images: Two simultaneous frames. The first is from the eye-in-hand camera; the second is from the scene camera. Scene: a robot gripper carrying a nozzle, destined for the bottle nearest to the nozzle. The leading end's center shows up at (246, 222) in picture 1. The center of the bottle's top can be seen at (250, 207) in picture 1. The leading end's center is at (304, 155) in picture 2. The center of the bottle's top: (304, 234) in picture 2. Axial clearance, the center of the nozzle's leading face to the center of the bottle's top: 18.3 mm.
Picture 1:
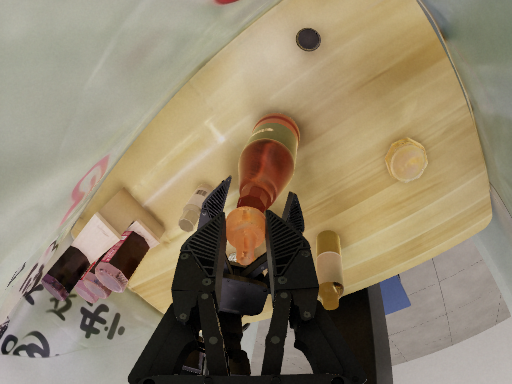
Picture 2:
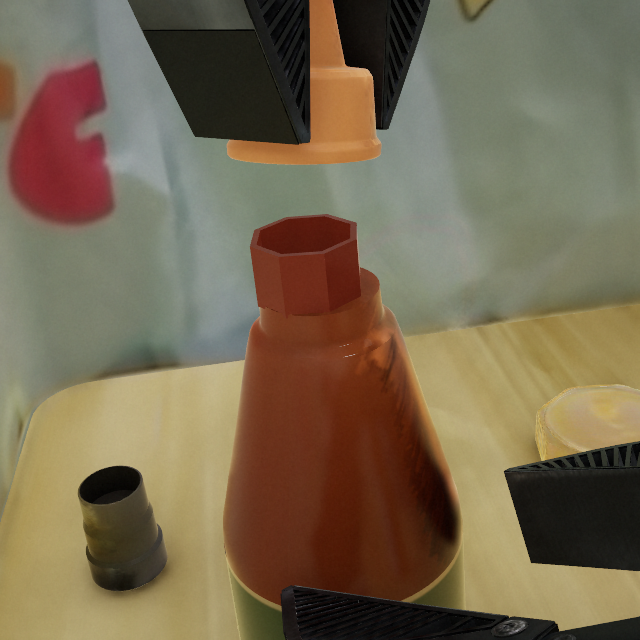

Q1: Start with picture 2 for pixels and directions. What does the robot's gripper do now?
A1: Swing the nozzle's back end 5° left and 10° to the near side, pivoting on its leading end. Move the nozzle 2 mm left and 2 mm to the far side. Then guide it straight on.
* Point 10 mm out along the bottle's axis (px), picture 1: (248, 214)
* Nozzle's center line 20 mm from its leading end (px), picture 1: (245, 239)
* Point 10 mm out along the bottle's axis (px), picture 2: (299, 191)
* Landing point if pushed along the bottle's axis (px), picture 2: (312, 236)
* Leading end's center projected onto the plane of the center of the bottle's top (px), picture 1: (250, 209)
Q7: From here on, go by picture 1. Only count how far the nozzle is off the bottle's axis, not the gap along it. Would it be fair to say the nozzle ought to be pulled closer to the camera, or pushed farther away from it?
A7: pulled
